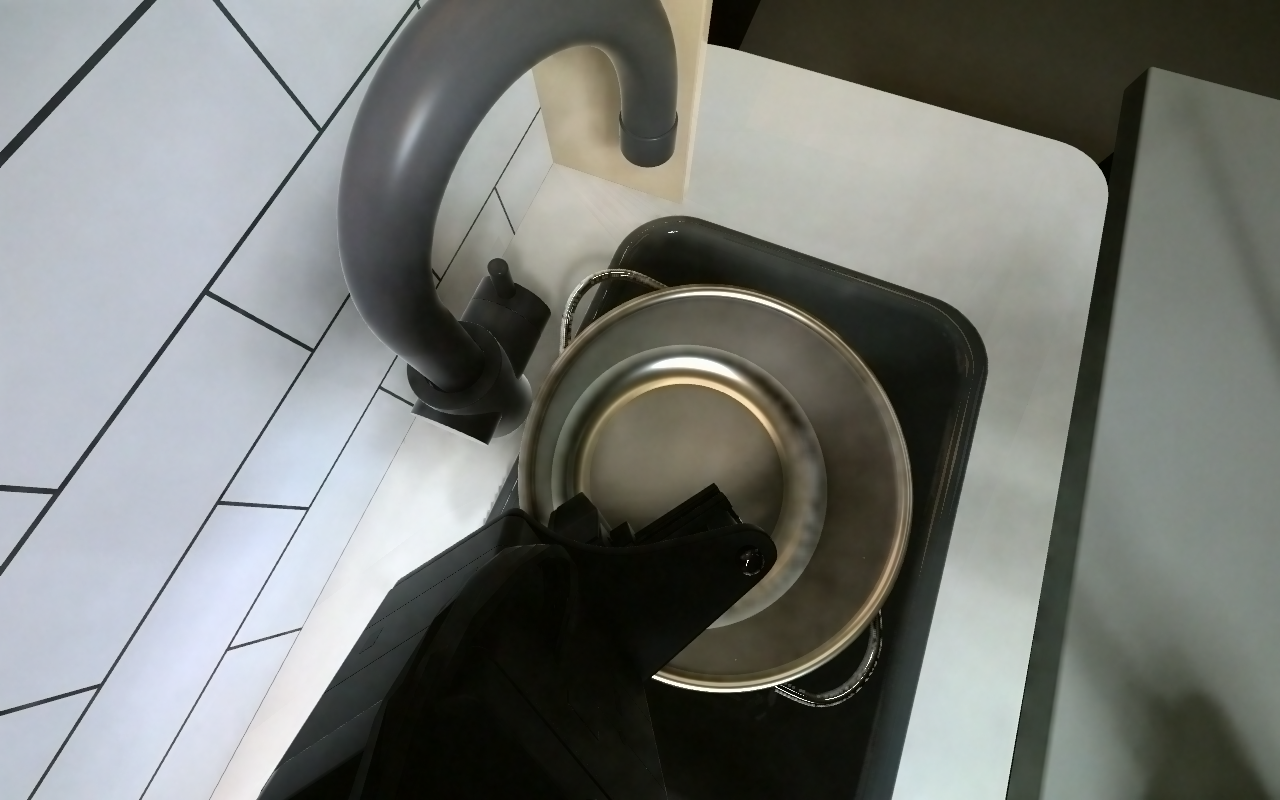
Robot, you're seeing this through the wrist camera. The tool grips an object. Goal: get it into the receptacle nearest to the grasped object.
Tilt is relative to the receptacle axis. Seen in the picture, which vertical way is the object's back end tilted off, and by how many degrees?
Down, 2°

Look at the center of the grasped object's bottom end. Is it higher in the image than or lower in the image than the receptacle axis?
higher

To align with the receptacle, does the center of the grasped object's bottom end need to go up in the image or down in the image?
down

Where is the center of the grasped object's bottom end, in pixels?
(688, 479)

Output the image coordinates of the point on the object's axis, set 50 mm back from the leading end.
(722, 469)

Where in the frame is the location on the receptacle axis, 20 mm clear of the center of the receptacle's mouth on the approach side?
(739, 483)

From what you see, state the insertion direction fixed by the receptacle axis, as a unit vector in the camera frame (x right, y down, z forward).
[0.01, 0.27, 0.96]

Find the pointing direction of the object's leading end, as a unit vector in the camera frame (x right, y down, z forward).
[-0.11, 0.22, 0.97]

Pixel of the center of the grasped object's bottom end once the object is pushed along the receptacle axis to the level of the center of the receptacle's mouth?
(686, 480)

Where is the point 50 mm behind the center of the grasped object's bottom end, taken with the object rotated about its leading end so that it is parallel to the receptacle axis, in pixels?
(701, 462)

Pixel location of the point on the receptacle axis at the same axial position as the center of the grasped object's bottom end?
(732, 486)
